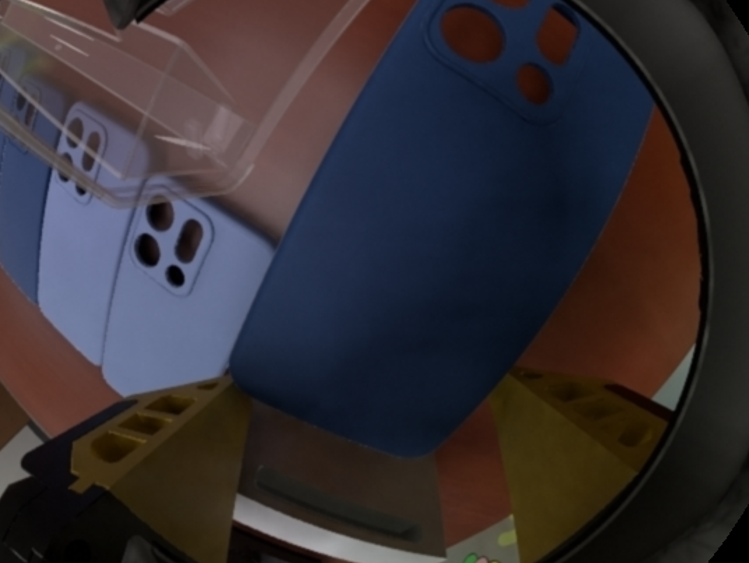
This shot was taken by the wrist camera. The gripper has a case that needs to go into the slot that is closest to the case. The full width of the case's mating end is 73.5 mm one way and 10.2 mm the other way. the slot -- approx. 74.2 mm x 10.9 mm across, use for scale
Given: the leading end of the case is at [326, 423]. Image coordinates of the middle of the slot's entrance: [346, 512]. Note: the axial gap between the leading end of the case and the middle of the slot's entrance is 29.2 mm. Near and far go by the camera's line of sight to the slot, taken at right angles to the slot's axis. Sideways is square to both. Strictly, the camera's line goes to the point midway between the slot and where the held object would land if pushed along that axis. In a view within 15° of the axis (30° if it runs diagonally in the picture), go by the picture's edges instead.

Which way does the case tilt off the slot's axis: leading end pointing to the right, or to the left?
right
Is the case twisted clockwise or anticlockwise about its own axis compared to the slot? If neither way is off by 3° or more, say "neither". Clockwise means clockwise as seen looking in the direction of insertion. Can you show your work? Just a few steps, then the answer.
Across its leading end, its midline runs from [239, 382] to [406, 453]
Matched to the slot, that would run from [240, 380] to [406, 455]
So it's rolled about 2° anticlockwise
So: neither
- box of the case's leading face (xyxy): [234, 373, 407, 463]
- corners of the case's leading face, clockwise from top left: [244, 373], [404, 443], [407, 463], [234, 392]
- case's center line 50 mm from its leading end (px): [414, 301]
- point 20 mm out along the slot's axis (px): [377, 491]
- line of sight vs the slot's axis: 39°
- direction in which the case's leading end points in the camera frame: [-0.48, 0.83, 0.29]
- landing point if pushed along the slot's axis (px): [289, 463]
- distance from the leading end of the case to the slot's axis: 29.0 mm
